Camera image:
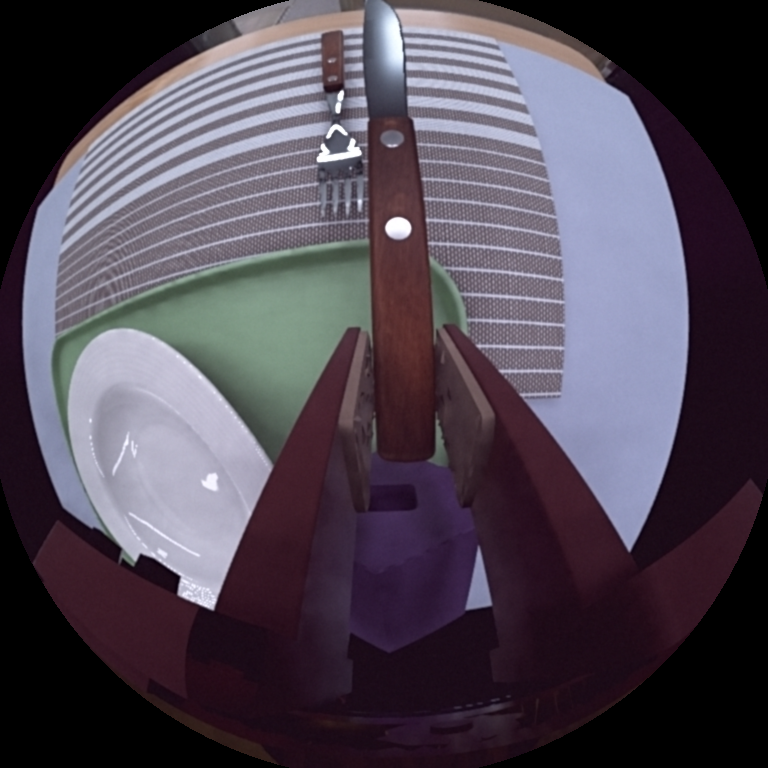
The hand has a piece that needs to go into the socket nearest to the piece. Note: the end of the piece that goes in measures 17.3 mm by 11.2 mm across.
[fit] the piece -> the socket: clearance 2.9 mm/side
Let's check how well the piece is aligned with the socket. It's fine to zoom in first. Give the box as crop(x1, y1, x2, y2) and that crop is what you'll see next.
crop(180, 190, 590, 600)
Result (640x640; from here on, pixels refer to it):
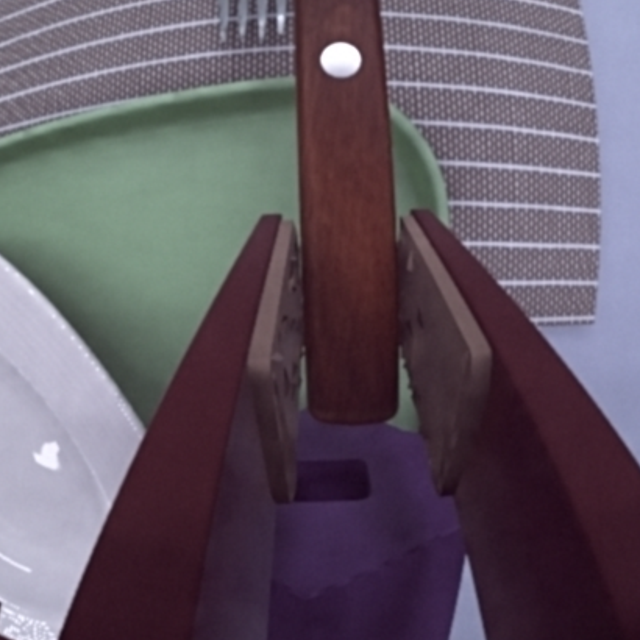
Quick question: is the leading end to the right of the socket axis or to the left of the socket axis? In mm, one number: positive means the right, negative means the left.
8
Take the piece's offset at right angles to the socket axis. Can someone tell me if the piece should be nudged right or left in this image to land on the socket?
It should be nudged left.
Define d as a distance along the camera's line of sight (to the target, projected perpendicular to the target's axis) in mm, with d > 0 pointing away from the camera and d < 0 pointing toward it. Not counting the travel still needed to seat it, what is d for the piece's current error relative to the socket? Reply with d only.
-7
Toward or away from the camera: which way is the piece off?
Toward the camera
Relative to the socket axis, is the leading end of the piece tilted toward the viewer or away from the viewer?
Away
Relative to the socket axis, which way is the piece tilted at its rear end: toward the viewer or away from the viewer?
Toward
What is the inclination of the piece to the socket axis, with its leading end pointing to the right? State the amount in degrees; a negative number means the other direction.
-1
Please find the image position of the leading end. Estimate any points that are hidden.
(352, 416)
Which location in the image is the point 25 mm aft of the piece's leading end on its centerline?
(350, 289)
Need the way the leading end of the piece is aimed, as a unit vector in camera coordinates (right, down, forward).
[0.05, 0.96, 0.26]
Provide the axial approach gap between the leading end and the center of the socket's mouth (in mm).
19
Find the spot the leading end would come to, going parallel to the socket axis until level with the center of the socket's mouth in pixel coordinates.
(356, 495)
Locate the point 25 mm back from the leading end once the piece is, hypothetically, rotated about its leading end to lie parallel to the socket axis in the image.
(346, 287)
